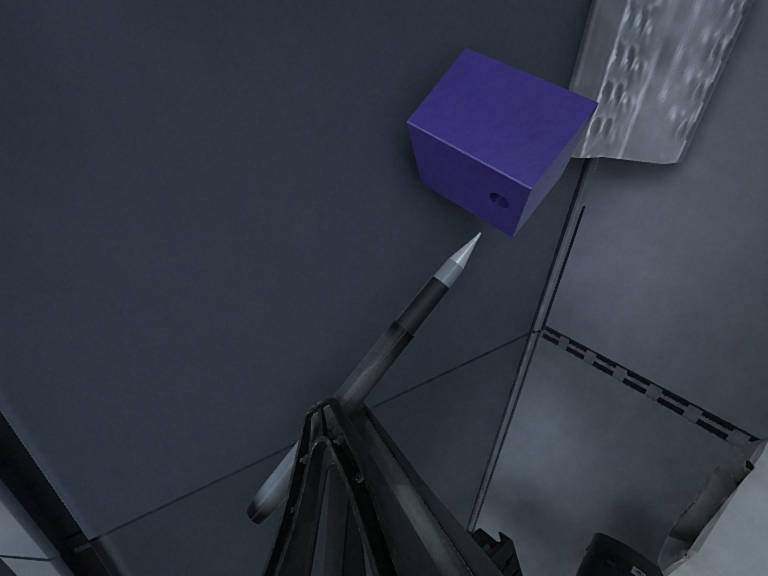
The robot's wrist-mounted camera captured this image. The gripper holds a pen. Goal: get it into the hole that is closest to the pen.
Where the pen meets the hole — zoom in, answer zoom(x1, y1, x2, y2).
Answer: zoom(420, 150, 560, 290)
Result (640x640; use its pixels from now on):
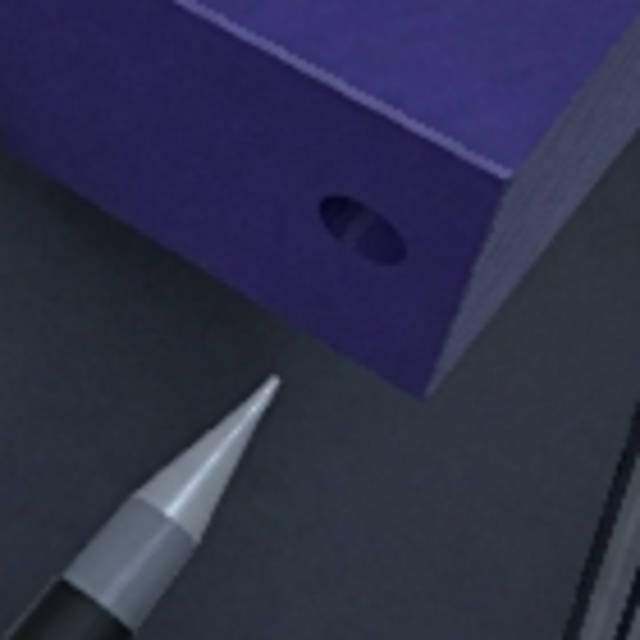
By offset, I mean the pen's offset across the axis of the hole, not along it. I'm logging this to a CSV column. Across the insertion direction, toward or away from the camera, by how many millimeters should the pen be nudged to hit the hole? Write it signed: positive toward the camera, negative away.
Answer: -6.4
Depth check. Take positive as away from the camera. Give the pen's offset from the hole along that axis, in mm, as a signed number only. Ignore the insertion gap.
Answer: -6.4
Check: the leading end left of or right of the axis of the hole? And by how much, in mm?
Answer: Right, 2.0 mm
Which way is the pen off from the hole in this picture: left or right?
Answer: right
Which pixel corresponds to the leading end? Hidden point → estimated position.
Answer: (276, 379)
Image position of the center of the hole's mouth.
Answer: (361, 231)
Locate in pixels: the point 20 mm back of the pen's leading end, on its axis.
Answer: (125, 568)
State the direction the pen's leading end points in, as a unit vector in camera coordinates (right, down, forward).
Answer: [0.62, -0.78, -0.01]
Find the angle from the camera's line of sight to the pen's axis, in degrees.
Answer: 73°
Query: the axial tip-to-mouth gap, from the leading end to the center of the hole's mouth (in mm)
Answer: 17.2 mm
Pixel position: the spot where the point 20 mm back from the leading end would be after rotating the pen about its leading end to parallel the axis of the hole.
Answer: (127, 568)
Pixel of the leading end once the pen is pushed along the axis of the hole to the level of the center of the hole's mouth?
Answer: (403, 217)
